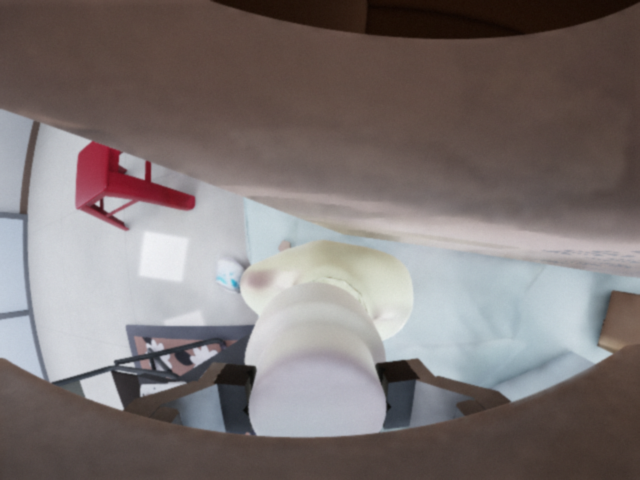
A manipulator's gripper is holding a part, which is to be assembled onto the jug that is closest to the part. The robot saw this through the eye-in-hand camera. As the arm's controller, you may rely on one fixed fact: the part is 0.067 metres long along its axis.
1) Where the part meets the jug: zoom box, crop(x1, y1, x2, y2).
crop(150, 220, 400, 470)
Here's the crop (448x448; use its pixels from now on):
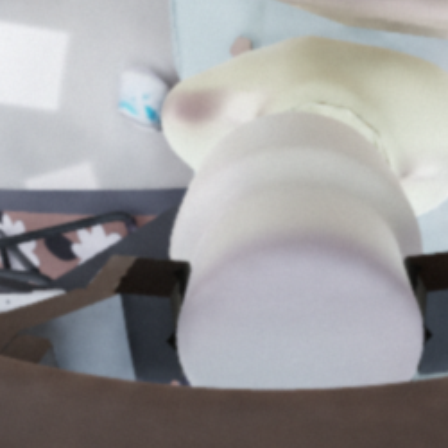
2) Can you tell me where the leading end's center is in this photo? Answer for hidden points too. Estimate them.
(294, 211)
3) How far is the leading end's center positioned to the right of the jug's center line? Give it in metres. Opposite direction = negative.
0.0006
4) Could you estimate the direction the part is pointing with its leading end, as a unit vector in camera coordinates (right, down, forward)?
[-0.03, 0.00, 1.00]
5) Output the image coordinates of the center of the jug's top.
(317, 173)
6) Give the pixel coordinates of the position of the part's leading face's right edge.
(396, 207)
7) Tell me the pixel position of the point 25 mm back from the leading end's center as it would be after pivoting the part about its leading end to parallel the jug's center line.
(270, 244)
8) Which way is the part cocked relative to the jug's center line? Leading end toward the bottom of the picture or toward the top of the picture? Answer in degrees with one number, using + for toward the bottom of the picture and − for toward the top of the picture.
-2
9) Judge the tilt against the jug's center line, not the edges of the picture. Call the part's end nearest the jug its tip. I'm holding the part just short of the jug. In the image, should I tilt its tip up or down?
Down
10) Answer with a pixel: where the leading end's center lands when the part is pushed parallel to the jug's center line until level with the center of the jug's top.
(319, 176)
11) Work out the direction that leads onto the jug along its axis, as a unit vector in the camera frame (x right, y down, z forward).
[0.20, 0.03, 0.98]
